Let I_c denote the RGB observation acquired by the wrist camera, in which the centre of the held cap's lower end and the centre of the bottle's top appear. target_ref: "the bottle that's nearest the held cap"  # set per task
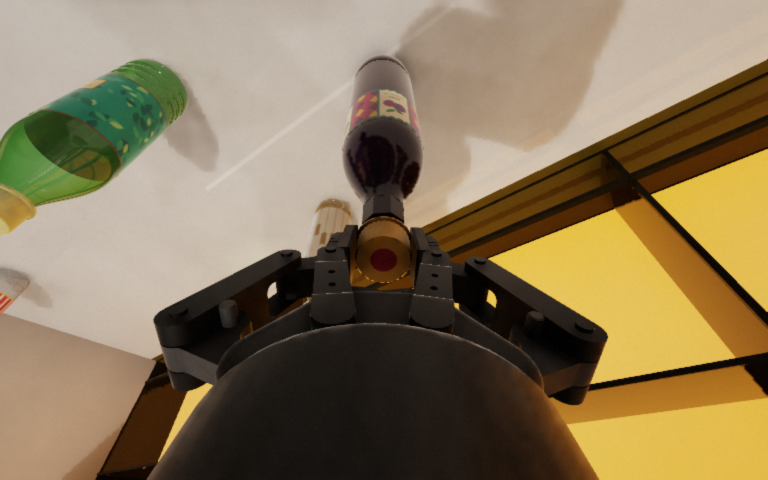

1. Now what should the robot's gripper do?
Swing the held cap's back end 20 deg to the far side, pivoting on its leading end. Move the held cap 3.9 mm to the near side. Then push it straight on.
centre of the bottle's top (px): (383, 228)
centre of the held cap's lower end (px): (383, 242)
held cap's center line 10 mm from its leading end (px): (383, 250)
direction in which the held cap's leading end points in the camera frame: [0.00, -0.45, 0.89]
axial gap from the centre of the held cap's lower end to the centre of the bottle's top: 7.6 mm
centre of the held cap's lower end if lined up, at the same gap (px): (383, 237)
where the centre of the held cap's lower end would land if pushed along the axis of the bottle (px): (383, 233)
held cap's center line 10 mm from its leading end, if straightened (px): (383, 255)
